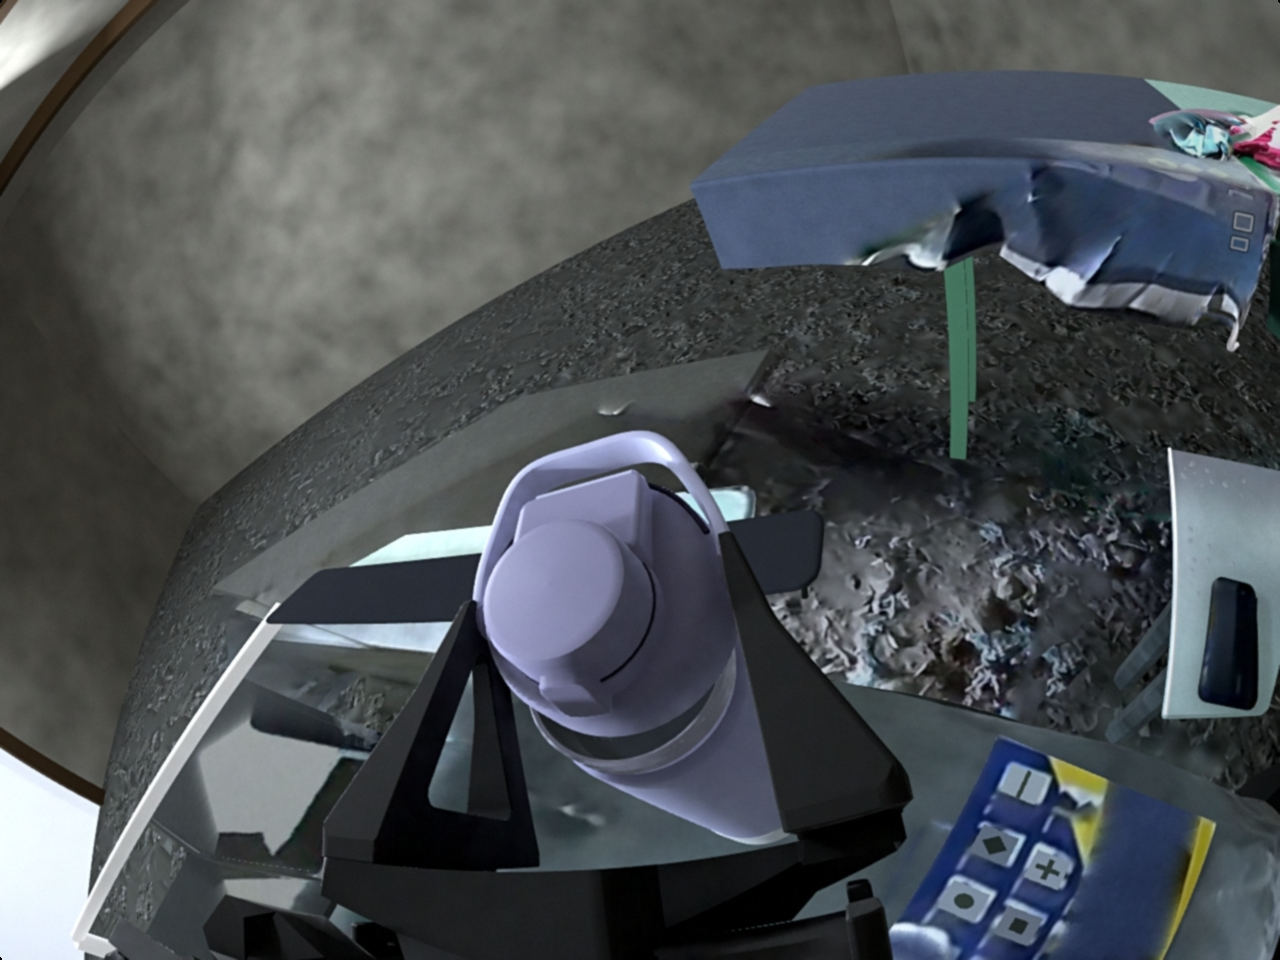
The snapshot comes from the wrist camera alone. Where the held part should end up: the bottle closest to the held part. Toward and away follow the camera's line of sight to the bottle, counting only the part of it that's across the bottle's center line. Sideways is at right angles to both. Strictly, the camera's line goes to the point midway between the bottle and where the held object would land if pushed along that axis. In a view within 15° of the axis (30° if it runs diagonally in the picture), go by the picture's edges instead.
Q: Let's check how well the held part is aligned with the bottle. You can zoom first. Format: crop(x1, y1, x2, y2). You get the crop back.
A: crop(390, 370, 880, 860)
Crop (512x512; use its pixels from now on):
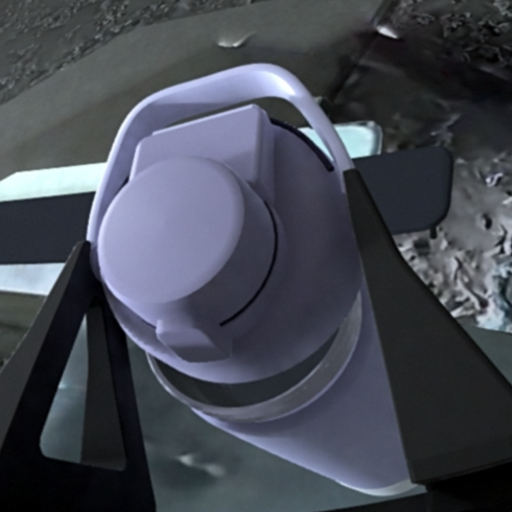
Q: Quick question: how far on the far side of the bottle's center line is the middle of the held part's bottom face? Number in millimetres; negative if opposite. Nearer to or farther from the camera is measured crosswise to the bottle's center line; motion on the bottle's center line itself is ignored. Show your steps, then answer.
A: Leading end at [243, 261], bottle at [240, 303]
Gap along the axis ≈ 6.0 mm
Pushed straight on, it lands at [251, 270]
Its miss has a component of 16.3 px further from the camera
Scale that way ≈ 2.85 px/mm
Offset = 16.3 / 2.85 = 5.7 mm
Answer: 5.7
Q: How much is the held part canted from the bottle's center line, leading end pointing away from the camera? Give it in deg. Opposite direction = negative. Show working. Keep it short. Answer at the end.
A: Leading end at [243, 261]
30 mm back along its center line: [196, 211]
If it were straight, that would be at [192, 202]
The difference has a component of 8.2 px nearer to the camera
At about 2.95 px/mm, that's 8.2 / 2.95 = 2.8 mm
Its rear end leans asin(2.8 / 30) = 5° that way, so its leading end points further from the camera
Answer: 5
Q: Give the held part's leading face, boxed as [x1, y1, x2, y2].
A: [135, 155, 366, 383]
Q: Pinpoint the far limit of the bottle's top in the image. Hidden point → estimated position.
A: [184, 240]
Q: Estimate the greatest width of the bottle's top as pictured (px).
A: 227 px
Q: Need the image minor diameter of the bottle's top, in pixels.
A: 188 px
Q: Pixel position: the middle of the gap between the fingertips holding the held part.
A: [215, 219]
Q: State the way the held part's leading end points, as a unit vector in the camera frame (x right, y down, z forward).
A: [0.35, 0.59, 0.73]
